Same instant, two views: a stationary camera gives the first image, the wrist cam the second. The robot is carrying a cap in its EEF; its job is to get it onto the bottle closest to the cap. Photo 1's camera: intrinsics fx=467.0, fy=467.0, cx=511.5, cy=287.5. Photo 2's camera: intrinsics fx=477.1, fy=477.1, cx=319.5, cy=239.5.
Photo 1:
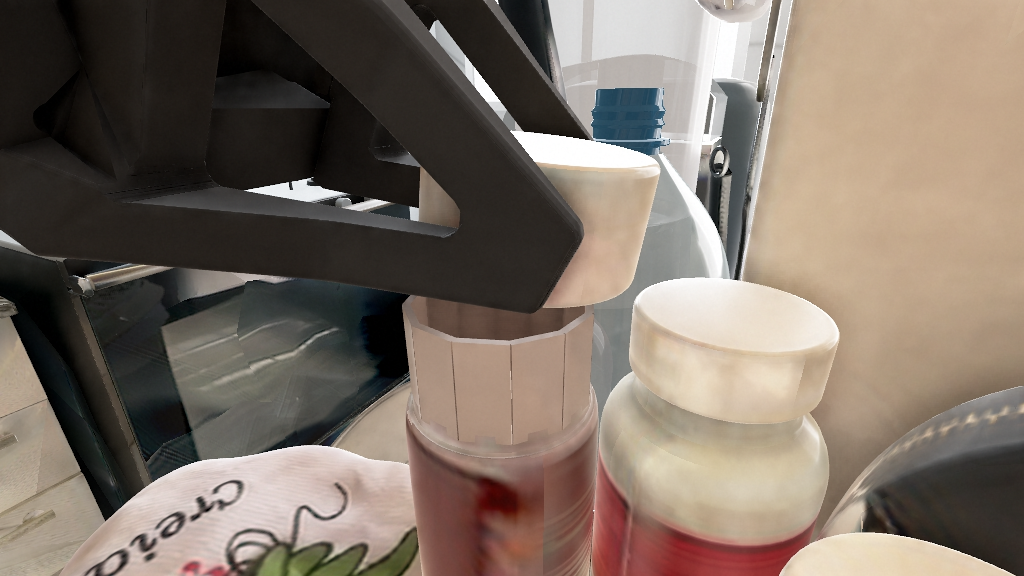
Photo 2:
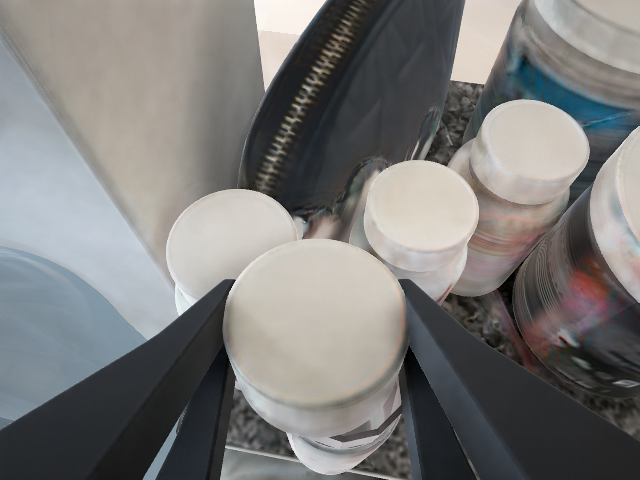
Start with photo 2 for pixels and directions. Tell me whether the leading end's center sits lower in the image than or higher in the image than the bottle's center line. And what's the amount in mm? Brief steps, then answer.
Leading end at (317, 354), bottle at (345, 369)
Gap along the axis ≈ 4.6 mm
Pushed straight on, it lands at (316, 359)
Its miss has a component of 9.9 px toward the top of the picture
Scale that way ≈ 3.97 px/mm
Offset = 9.9 / 3.97 = 2.5 mm
Answer: higher, 2.5 mm

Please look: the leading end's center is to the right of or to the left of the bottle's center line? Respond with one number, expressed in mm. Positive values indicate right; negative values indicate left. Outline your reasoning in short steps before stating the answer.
Leading end at (317, 354), bottle at (345, 369)
Gap along the axis ≈ 4.6 mm
Pushed straight on, it lands at (316, 359)
Its miss has a component of 28.8 px left
Scale that way ≈ 3.95 px/mm
Offset = 28.8 / 3.95 = 7.3 mm
Answer: -7.3

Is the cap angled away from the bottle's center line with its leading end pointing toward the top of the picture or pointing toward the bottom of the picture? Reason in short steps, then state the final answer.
Leading end at (317, 354)
20 mm back along its center line: (316, 317)
If it were straight, that would be at (317, 328)
The difference has a component of 12.2 px toward the top of the picture
At about 4.58 px/mm, that's 12.2 / 4.58 = 2.7 mm
Its upper end leans asin(2.7 / 20) = 8° that way, so its leading end points toward the bottom of the picture
Answer: down

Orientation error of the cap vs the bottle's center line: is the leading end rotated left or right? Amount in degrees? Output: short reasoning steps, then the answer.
Leading end at (317, 354)
20 mm back along its center line: (316, 317)
If it were straight, that would be at (317, 328)
The difference has a component of 0.8 px left
At about 4.76 px/mm, that's 0.8 / 4.76 = 0.2 mm
Its upper end leans asin(0.2 / 20) = 1° that way, so its leading end points right
Answer: right, 1°
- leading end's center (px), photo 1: (524, 263)
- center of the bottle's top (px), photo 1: (499, 298)
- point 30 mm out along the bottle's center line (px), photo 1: (494, 121)
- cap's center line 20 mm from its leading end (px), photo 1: (539, 154)
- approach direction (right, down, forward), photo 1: [0.01, 0.93, 0.38]
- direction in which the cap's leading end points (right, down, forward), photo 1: [-0.11, 0.91, 0.41]
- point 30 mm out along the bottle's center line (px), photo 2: (354, 332)
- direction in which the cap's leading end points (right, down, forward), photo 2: [0.00, 0.59, 0.81]
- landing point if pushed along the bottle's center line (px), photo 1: (525, 285)
